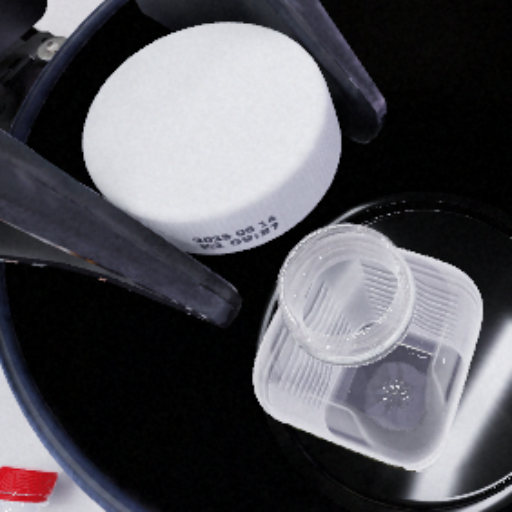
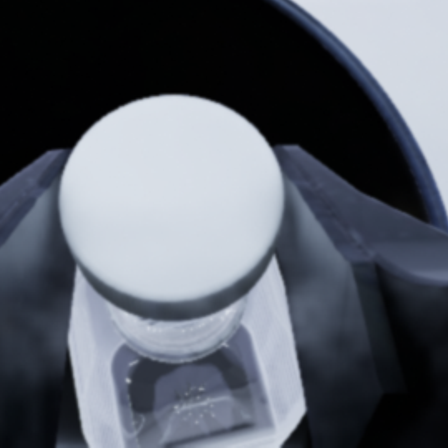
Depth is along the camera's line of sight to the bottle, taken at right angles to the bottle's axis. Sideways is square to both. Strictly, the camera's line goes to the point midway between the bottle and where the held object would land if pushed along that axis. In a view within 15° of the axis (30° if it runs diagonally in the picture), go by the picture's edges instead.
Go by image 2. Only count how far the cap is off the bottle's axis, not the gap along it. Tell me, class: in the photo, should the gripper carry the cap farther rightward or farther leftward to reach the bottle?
It should carry it farther leftward.

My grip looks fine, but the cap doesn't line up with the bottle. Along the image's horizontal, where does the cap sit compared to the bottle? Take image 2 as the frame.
To the right of it.

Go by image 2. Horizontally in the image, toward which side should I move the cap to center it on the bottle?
The left.

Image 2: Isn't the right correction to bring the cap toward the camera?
No

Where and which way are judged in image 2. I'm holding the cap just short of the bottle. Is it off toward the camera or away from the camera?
It's off toward the camera.
